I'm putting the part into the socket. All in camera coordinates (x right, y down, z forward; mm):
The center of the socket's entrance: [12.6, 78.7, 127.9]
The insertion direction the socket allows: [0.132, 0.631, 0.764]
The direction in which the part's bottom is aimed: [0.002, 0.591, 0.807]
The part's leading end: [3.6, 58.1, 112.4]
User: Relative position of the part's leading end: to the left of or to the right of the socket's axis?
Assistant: left
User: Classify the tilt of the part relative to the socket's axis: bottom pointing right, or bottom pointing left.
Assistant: left
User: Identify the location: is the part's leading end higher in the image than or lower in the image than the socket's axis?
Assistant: higher
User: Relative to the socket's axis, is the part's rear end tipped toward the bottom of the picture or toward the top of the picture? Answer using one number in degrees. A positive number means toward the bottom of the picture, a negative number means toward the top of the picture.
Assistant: 3
